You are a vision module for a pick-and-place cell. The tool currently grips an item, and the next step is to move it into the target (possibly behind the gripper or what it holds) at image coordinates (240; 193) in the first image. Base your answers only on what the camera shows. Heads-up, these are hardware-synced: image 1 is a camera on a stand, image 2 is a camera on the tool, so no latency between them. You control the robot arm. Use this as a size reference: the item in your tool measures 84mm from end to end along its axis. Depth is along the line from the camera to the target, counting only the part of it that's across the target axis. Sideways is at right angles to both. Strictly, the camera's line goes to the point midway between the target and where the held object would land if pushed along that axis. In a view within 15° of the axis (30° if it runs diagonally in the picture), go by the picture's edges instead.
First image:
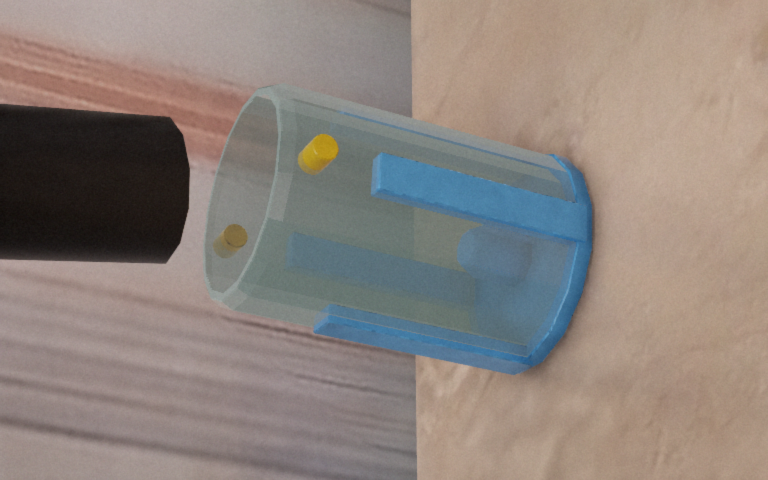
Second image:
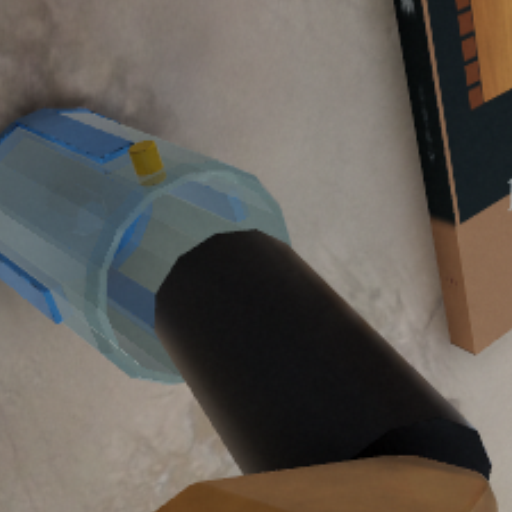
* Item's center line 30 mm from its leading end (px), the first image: (27, 183)
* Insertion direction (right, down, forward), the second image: [-0.64, -0.22, 0.73]
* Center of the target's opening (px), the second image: (201, 278)
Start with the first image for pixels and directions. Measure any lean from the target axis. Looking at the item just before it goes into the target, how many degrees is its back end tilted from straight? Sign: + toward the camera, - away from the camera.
+9°
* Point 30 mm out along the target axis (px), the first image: (109, 161)
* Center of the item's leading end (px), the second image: (230, 301)
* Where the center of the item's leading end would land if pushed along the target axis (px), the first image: (235, 208)
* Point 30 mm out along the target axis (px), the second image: (280, 321)
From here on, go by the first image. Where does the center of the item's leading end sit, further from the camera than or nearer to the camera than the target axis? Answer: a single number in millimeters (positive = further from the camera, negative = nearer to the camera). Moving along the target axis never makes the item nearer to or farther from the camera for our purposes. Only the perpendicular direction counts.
+0.6
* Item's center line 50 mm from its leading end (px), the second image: (344, 442)
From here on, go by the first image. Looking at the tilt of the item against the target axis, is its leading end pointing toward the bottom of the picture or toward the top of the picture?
Up
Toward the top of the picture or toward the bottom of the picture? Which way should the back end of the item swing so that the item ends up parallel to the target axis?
Up
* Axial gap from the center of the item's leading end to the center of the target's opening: 17.3 mm
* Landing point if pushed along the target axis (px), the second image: (187, 276)
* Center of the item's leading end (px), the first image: (161, 190)
